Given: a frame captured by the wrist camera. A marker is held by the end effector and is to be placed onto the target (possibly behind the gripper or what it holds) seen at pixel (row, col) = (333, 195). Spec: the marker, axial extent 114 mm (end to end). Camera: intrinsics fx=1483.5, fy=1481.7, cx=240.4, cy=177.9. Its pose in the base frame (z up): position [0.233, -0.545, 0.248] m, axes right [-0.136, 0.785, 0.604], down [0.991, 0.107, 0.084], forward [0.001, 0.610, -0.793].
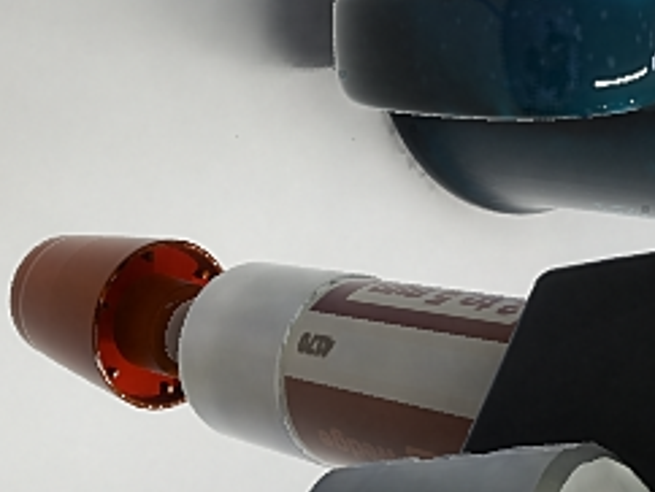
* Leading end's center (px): [252, 350]
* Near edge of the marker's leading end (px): [179, 329]
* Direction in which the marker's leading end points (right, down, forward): [-0.57, -0.03, 0.82]
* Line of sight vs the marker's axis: 36°
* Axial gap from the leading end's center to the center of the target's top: 10 mm
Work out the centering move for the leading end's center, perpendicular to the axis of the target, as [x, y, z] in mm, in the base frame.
[0.0, 0.3, 0.0]
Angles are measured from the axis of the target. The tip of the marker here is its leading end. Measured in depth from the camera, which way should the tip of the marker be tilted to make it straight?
Toward the camera
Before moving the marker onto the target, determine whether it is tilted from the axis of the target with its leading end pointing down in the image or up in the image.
Down
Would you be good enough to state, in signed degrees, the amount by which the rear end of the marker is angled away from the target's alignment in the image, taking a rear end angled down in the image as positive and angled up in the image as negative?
-2°
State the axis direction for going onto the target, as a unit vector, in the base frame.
[0.00, 0.00, -1.00]
